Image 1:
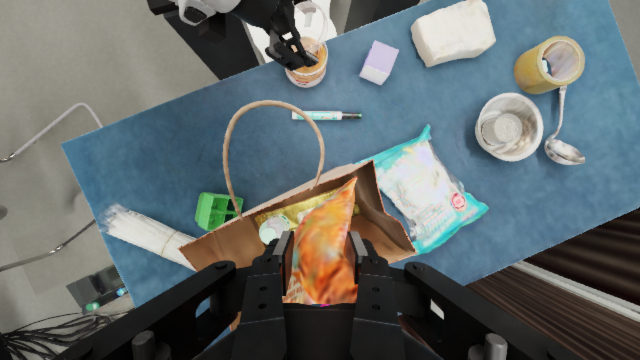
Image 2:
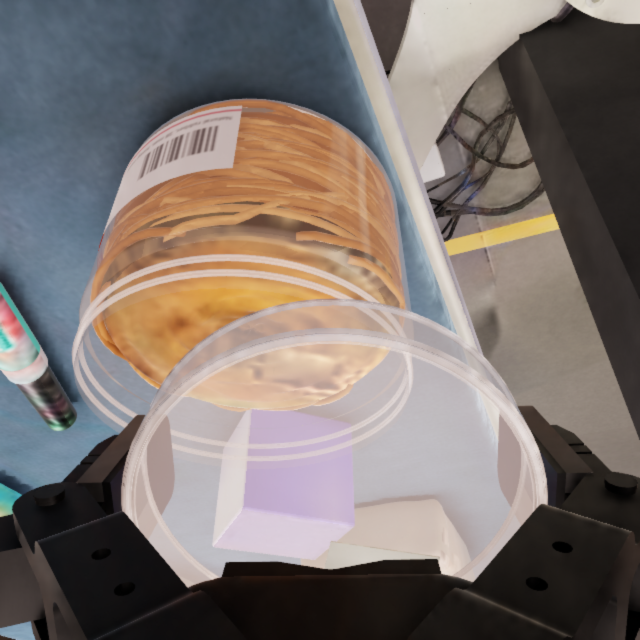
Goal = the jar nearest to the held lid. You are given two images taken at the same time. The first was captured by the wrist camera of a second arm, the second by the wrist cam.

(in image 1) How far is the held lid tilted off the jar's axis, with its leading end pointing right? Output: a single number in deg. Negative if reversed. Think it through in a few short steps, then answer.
Leading end at (305, 32)
10 mm back along its center line: (302, 29)
If it were straight, that would be at (305, 28)
The difference has a component of 2.8 px left
At about 0.61 px/mm, that's 2.8 / 0.61 = 4.6 mm
Its tail end leans asin(4.6 / 10) = 27° that way, so its leading end points right
=> 27

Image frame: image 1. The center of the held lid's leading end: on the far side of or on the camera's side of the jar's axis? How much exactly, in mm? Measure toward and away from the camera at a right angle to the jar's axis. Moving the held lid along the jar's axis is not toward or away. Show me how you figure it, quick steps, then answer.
Image 1: leading end at (305, 32), jar at (305, 51)
Image 2: leading end at (332, 475), jar at (246, 387)
Let g be the gap along the axis, d the offset away from image 1's camera, and s the offset to the right in image 1
s ≈ 0.6 mm
In image 1 it looks 28.6 mm out along the axis: 0.47 g + 0.88 d = 28.6
In image 2 it looks 17.3 mm out along the axis: 0.85 g - 0.09 d + 0.53 s = 17.3
Solving: g = 22.2 mm, d = 20.7 mm
=> Far side, 20.7 mm
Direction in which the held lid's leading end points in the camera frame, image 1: [0.41, -0.02, 0.91]
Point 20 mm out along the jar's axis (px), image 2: (238, 465)
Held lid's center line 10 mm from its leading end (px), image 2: (332, 507)
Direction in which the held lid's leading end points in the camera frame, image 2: [0.02, -0.40, 0.92]
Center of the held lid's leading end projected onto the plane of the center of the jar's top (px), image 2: (331, 388)
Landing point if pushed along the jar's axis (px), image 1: (305, 40)

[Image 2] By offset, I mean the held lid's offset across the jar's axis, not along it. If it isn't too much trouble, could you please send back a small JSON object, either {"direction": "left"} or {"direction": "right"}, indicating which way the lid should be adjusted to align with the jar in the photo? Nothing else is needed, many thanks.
{"direction": "left"}

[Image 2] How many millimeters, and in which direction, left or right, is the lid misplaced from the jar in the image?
20.6 mm, right

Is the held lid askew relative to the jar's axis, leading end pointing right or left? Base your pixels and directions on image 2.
Right

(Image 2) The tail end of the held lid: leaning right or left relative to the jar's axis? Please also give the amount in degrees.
Left, 3°

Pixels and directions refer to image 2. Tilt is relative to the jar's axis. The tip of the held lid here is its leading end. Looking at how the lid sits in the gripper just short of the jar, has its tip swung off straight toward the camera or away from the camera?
Its tip has swung 27° away from the camera.

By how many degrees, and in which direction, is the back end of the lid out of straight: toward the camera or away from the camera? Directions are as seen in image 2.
27°, toward the camera
